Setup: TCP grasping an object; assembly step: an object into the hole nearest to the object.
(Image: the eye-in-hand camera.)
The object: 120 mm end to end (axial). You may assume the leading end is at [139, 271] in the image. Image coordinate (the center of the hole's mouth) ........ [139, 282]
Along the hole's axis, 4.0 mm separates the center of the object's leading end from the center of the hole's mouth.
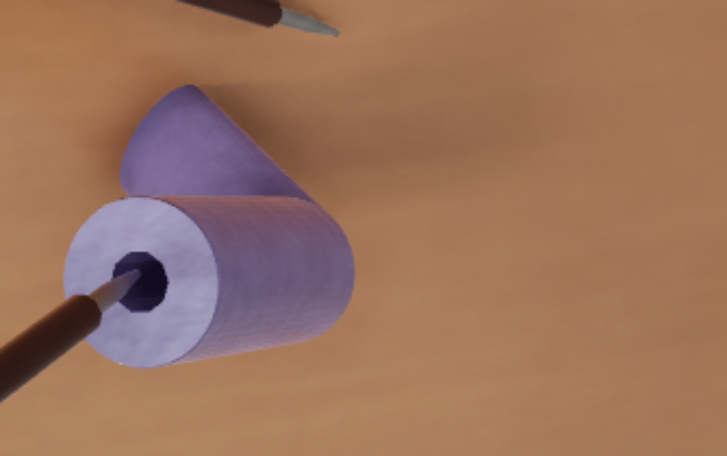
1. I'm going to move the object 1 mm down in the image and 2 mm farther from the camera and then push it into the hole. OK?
No. Tilt the object's tail end 17° up in the image and 5° closer to the camera, pivoting on its leading end. Then make that move, and guide it straight in.
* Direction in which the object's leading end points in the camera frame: [0.51, -0.22, 0.83]
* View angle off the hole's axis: 24°
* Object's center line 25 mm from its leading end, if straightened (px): [23, 279]
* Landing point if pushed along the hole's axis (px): [155, 270]
